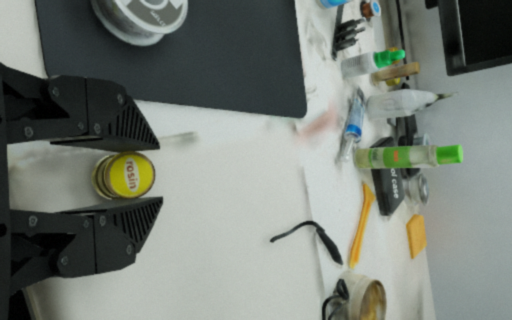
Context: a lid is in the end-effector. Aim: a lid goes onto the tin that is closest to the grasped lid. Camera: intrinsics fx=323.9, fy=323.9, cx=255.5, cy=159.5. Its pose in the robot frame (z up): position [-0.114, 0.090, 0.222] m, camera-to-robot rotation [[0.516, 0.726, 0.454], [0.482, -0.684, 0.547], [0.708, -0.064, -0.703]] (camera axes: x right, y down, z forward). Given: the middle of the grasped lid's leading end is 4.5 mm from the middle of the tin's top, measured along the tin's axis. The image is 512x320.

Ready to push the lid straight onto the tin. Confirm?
No. Tilt the lid's rear end 15.5° farther from the camera, pivoting on its leading end. Shift the lid 0.001 m down in the image and 0.002 m closer to the camera. Then push it straight on.
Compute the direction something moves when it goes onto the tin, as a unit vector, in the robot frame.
[0.00, 0.00, -1.00]
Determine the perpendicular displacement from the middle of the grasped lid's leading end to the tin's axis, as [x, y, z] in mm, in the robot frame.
[-1.1, -2.1, 0.0]
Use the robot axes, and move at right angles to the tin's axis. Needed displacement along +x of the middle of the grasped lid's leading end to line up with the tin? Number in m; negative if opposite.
-0.001
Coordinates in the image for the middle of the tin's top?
[123, 176]
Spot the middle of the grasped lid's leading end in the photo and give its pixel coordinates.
[129, 175]
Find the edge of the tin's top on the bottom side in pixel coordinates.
[124, 197]
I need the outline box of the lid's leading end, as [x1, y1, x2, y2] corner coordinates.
[103, 152, 153, 198]
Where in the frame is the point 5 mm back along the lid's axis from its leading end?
[130, 175]
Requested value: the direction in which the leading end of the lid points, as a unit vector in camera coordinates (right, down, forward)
[-0.49, 0.07, 0.87]
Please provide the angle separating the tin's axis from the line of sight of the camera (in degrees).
22.9°
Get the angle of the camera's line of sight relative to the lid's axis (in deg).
8.3°
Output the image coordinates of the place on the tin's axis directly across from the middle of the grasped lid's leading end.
[126, 176]
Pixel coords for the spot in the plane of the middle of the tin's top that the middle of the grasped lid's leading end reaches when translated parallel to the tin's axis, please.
[126, 175]
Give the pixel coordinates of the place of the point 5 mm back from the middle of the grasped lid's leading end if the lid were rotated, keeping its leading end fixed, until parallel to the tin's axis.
[132, 174]
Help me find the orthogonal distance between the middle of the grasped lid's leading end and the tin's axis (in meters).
0.002 m
